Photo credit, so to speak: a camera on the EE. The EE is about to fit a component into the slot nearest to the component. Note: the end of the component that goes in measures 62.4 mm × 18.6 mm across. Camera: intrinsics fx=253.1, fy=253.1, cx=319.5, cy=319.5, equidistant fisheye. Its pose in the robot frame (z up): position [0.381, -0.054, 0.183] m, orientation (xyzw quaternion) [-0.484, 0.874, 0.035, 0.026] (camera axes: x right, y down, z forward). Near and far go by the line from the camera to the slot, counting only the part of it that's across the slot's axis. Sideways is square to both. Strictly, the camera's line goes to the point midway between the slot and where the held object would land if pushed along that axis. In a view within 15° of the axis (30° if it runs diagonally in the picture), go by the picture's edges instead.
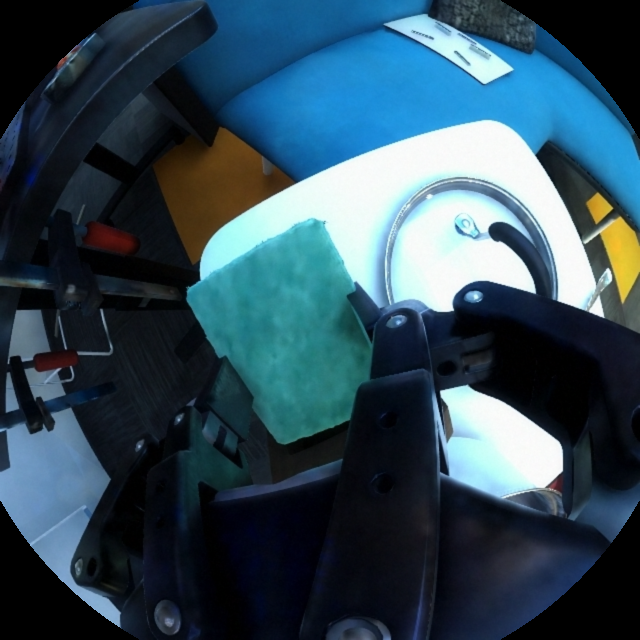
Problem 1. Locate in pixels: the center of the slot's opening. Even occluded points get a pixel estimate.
(339, 415)
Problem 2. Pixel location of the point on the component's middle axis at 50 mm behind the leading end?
(286, 324)
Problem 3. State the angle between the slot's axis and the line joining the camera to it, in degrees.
38°
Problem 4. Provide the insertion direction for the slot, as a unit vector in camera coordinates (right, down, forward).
[0.49, 0.69, 0.53]
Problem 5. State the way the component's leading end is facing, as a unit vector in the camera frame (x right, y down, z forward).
[0.45, 0.87, 0.22]
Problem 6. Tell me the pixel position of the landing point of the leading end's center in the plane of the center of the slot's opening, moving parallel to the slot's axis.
(343, 420)
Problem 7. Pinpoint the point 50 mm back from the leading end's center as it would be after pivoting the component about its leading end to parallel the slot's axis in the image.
(275, 350)
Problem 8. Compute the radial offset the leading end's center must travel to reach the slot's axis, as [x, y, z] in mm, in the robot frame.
[2.2, 0.8, -3.4]
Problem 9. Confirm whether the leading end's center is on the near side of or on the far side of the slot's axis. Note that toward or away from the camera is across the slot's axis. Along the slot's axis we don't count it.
Near side
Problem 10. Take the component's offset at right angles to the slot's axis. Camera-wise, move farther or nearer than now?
Farther
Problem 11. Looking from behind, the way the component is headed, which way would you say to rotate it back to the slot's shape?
Counterclockwise.
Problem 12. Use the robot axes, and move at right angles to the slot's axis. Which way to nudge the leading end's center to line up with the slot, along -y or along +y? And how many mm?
+y, 0.8 mm
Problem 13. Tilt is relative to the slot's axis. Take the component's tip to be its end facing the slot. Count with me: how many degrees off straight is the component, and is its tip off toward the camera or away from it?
17 degrees, toward the camera.
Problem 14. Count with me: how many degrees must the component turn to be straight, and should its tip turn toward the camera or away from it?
17 degrees, away from the camera.
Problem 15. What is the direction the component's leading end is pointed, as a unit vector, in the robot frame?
[-0.97, 0.10, -0.22]
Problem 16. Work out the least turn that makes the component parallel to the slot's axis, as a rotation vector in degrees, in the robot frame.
[-3, -20, 5]
